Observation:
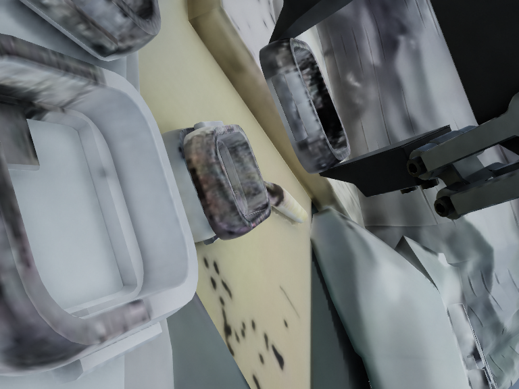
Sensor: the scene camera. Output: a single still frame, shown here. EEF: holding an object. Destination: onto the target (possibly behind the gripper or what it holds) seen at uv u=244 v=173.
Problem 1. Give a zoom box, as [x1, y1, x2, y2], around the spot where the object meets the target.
[140, 0, 430, 290]
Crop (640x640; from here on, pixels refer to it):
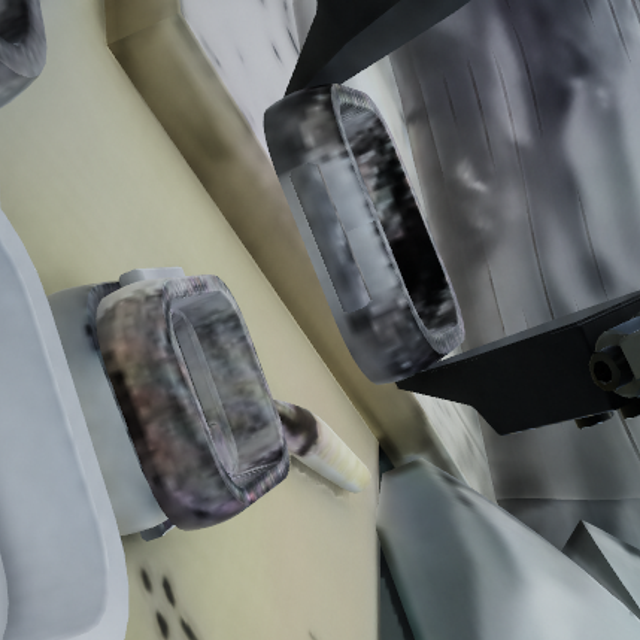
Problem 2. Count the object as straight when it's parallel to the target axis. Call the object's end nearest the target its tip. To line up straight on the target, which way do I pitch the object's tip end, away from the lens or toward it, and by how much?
Toward the lens, 4°
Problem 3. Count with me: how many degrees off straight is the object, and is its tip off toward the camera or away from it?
4 degrees, away from the camera.
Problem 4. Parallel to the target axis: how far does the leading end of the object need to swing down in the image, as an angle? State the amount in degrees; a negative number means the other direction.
-2
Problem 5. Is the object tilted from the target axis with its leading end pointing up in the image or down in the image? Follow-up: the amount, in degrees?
down, 2°
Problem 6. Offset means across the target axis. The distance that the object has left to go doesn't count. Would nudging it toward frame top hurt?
Yes
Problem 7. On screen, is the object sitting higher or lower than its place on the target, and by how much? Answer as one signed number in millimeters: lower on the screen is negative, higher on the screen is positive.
+16.0 mm
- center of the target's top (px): [231, 383]
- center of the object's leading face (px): [340, 245]
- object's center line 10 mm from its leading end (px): [393, 222]
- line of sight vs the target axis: 73°
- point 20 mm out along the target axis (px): [335, 346]
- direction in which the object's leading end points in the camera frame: [-0.88, 0.34, 0.34]
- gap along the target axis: 0.0266 m
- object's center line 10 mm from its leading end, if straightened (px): [394, 224]
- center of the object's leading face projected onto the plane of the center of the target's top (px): [201, 298]
